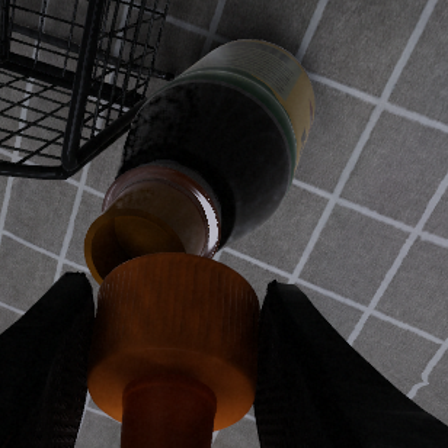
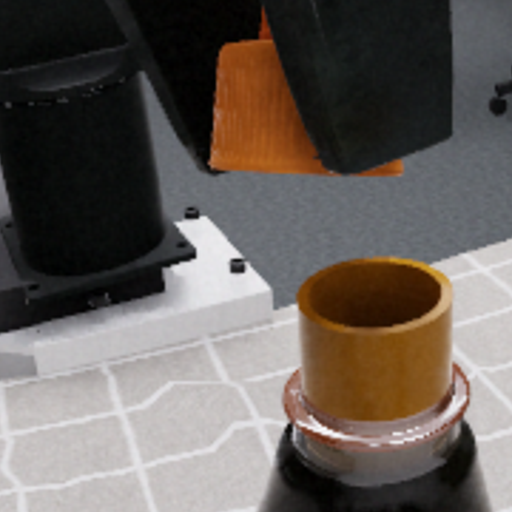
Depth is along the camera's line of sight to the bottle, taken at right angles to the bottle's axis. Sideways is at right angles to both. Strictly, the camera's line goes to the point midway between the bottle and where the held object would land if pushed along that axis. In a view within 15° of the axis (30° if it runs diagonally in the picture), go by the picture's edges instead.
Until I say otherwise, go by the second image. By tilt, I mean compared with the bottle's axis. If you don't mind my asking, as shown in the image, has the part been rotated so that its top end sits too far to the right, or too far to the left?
Its top end sits 7° too far to the right.
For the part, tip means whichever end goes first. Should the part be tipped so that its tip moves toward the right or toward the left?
Its tip should move toward the right.
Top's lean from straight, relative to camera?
20° away from the camera.
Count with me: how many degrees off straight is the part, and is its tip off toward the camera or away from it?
20 degrees, toward the camera.
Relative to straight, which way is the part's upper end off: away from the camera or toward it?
Its upper end is off away from the camera.
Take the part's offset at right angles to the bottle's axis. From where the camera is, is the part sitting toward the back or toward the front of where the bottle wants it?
back
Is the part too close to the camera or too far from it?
Too far
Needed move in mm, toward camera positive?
11.3 mm
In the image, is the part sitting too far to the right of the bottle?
No
